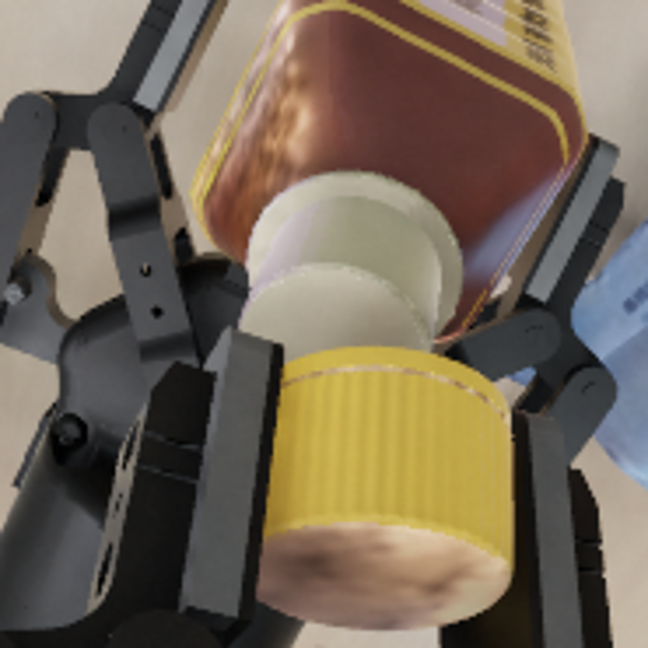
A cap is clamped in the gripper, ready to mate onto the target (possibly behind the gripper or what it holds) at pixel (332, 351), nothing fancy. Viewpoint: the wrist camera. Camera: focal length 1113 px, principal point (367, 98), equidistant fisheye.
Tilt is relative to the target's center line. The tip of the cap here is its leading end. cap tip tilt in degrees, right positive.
-7

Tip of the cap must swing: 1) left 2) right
2

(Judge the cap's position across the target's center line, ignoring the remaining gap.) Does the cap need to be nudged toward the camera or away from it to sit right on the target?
Toward it

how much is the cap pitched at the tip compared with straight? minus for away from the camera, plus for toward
+21°

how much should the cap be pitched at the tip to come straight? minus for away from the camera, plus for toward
-21°

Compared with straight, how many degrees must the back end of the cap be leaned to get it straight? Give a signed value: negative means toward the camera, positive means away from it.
-21°

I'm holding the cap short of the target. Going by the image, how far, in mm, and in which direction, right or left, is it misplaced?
7.8 mm, right
